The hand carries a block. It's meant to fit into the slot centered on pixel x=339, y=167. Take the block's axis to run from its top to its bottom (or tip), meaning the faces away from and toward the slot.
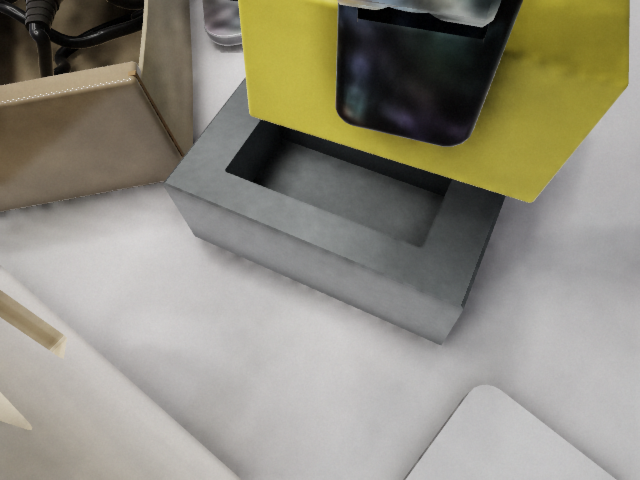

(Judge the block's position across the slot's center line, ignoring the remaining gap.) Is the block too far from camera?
No

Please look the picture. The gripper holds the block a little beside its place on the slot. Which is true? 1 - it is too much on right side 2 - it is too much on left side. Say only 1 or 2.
1

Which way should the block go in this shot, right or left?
It should go left.

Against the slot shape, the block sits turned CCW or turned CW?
CCW

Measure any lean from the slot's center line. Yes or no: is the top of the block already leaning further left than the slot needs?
no

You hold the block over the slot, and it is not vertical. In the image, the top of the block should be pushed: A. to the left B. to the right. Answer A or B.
A

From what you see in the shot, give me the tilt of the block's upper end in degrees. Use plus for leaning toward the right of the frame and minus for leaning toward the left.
7°

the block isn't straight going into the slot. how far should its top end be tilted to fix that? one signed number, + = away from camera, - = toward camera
-2°

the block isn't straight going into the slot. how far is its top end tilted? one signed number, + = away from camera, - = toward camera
+2°

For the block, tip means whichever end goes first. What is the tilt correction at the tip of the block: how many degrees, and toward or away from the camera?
2° away from the camera
